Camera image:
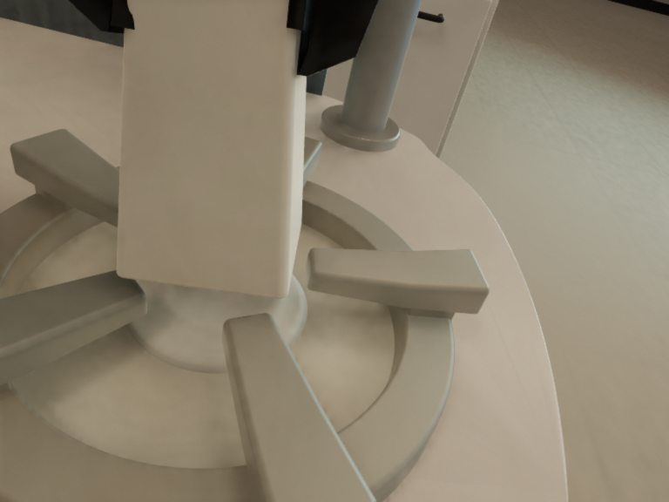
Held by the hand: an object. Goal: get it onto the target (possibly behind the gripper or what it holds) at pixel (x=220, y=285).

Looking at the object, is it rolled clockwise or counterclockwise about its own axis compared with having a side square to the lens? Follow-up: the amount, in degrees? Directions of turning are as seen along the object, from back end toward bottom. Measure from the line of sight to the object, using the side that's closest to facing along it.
12 degrees clockwise

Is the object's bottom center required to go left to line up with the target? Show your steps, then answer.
Bottom at [220, 246], target at [220, 285]
Gap along the axis ≈ 17.3 mm
Pushed straight on, it lands at [216, 297]
Its miss has a component of 2.9 px left
Scale that way ≈ 3.87 px/mm
Offset = 2.9 / 3.87 = 0.7 mm
Answer: no

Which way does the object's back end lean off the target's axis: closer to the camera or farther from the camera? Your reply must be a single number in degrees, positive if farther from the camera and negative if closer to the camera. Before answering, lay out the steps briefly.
If it were straight, the object would be seen about 51° from end-on
It's seen about 59° from end-on
Its back end leans 59 - 51 = 8° farther from the camera, so its bottom points closer to the camera
Answer: 8

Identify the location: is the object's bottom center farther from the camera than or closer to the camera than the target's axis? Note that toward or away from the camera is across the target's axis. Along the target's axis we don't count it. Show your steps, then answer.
Bottom at [220, 246], target at [220, 285]
Gap along the axis ≈ 17.3 mm
Pushed straight on, it lands at [216, 297]
Its miss has a component of 11.9 px closer to the camera
Scale that way ≈ 2.65 px/mm
Offset = 11.9 / 2.65 = 4.5 mm
Answer: closer

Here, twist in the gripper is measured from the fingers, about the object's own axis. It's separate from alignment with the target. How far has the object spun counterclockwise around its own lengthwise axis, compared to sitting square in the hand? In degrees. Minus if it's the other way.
1
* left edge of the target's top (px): [152, 281]
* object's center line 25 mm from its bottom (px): [223, 146]
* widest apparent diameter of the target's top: 133 px
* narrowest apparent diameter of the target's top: 90 px
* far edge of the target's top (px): [223, 245]
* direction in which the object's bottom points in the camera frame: [-0.14, 0.85, 0.51]
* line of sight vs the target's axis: 46 degrees
